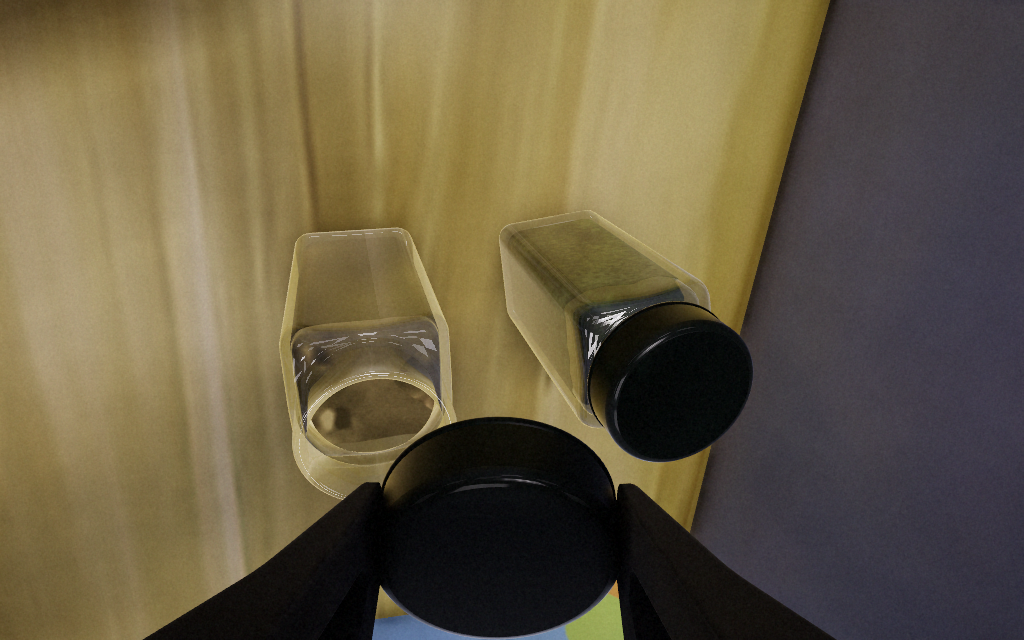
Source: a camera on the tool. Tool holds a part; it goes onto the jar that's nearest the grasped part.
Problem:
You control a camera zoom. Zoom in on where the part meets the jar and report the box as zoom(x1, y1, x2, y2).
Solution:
zoom(100, 40, 700, 640)
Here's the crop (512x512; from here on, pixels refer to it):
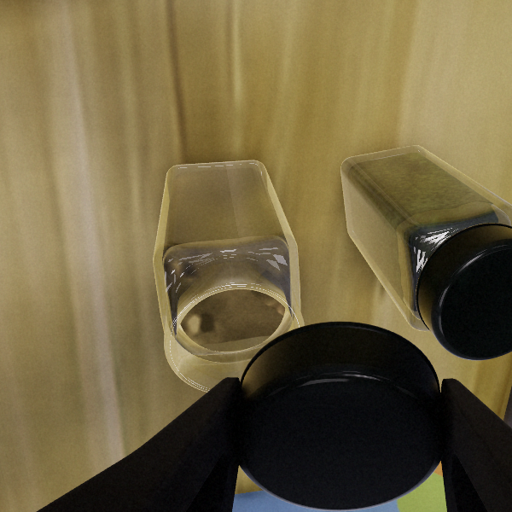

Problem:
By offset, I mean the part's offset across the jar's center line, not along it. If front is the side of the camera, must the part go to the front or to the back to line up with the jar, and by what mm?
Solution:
To the back, 2.7 mm.

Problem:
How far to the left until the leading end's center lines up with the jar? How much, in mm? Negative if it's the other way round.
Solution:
20.7

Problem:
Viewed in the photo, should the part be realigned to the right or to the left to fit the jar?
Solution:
Left

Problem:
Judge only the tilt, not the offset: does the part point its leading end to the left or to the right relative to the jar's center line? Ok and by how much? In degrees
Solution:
Right, 14.8°

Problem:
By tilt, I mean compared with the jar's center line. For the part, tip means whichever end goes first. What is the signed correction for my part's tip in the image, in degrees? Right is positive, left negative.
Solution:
-14.8°

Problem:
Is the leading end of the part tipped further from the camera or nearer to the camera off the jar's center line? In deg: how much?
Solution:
Nearer, 3.8°

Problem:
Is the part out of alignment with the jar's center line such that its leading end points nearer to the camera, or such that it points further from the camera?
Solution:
Nearer
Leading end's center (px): (339, 397)
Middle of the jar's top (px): (237, 341)
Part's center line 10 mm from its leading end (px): (339, 436)
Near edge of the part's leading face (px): (325, 320)
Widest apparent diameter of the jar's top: 144 px
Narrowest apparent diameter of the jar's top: 115 px
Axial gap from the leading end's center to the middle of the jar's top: 34.1 mm
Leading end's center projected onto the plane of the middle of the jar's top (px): (309, 314)
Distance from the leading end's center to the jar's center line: 20.9 mm
